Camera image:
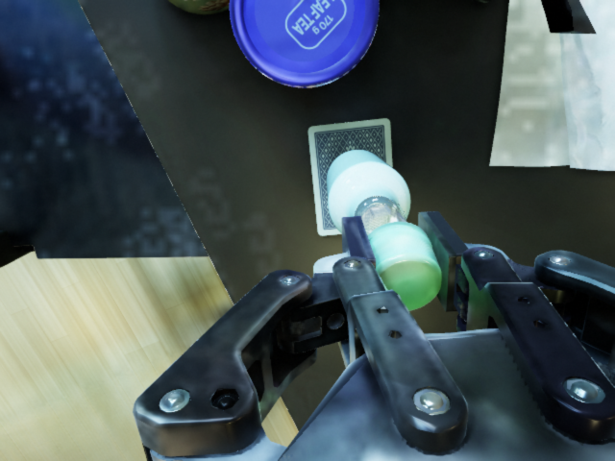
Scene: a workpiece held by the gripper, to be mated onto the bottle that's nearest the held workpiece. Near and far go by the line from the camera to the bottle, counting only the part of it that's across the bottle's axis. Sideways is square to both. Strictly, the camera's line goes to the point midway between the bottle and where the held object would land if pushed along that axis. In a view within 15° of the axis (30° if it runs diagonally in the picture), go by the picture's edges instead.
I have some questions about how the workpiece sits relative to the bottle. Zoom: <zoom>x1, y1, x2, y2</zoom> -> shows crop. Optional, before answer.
<zoom>310, 190, 440, 320</zoom>
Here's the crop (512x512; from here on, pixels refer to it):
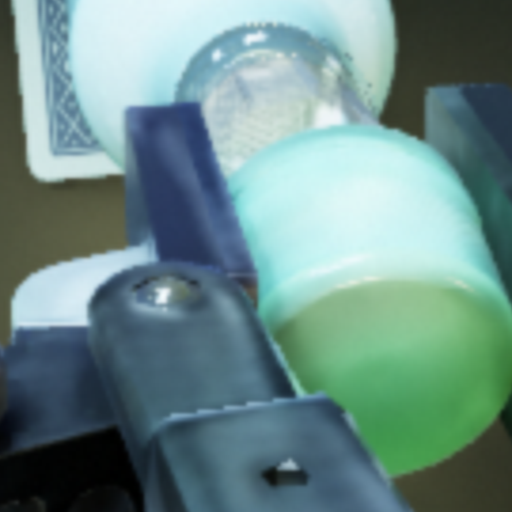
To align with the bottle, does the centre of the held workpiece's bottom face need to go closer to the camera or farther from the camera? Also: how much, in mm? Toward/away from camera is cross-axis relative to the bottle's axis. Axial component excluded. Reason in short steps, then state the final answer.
Leading end at [334, 239], bottle at [296, 174]
Gap along the axis ≈ 28.6 mm
Pushed straight on, it lands at [291, 159]
Its miss has a component of 15.4 px closer to the camera
Scale that way ≈ 8.73 px/mm
Offset = 15.4 / 8.73 = 1.8 mm
Final answer: 1.8 mm farther
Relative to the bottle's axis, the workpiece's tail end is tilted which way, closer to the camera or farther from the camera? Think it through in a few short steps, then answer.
If it were straight, the workpiece would be seen about 20° from end-on
It's seen about 37° from end-on
Its tail end leans 37 - 20 = 17° farther from the camera, so its leading end points closer to the camera
Final answer: farther
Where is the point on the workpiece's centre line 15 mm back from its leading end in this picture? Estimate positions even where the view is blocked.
[365, 338]
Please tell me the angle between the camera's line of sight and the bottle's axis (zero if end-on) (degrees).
18
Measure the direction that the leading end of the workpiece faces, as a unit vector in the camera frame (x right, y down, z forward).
[-0.01, -0.53, 0.85]
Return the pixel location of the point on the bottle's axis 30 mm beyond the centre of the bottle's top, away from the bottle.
[341, 261]
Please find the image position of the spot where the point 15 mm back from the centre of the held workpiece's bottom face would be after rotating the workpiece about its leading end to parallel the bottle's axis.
[362, 292]
